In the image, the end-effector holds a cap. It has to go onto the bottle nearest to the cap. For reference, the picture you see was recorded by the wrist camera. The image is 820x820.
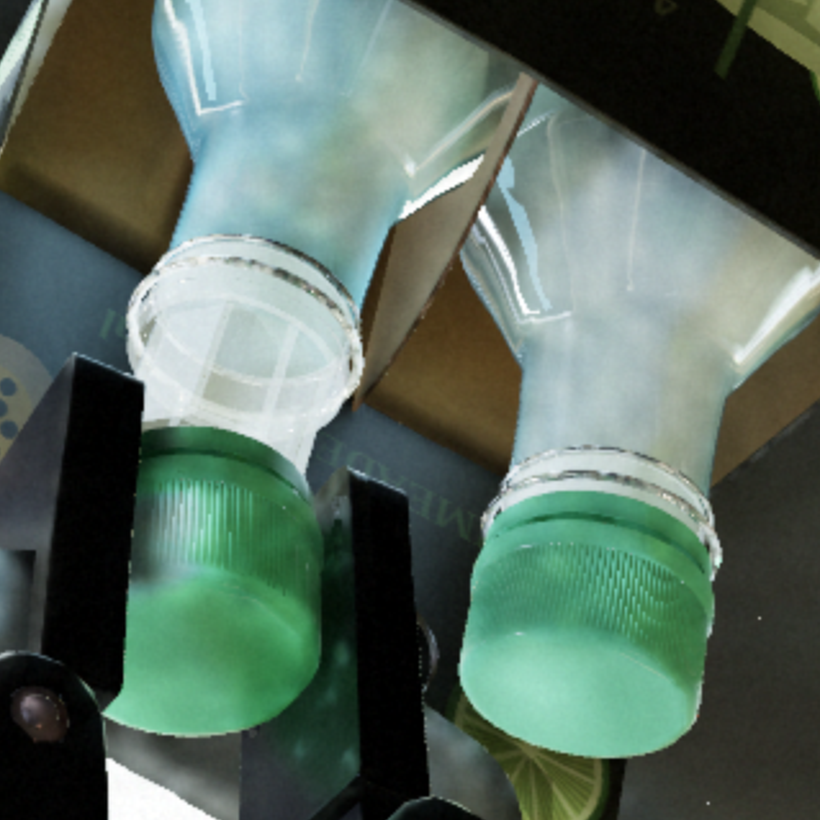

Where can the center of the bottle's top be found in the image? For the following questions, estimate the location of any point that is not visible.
(200, 471)
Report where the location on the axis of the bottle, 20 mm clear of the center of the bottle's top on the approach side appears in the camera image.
(146, 632)
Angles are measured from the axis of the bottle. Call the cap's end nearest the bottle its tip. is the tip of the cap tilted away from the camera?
yes
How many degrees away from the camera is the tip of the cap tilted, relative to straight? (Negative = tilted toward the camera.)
10°
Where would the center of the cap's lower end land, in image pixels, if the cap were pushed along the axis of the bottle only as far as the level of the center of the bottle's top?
(205, 469)
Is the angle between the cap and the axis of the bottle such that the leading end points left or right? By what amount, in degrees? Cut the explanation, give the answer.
Left, 12°
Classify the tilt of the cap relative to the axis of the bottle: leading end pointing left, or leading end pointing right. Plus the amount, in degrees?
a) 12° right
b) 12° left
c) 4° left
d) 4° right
b
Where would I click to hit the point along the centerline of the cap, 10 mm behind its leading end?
(188, 588)
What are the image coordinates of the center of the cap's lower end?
(191, 511)
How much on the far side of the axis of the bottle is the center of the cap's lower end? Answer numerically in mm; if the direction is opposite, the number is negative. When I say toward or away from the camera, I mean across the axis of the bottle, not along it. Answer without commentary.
-0.6
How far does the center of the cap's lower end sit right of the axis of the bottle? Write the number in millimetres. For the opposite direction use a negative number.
0.4
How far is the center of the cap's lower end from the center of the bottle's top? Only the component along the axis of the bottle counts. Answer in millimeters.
5.5 mm
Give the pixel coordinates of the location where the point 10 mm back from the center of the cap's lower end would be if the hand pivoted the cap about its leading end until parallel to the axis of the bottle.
(164, 593)
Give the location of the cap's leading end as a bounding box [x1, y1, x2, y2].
[68, 423, 315, 591]
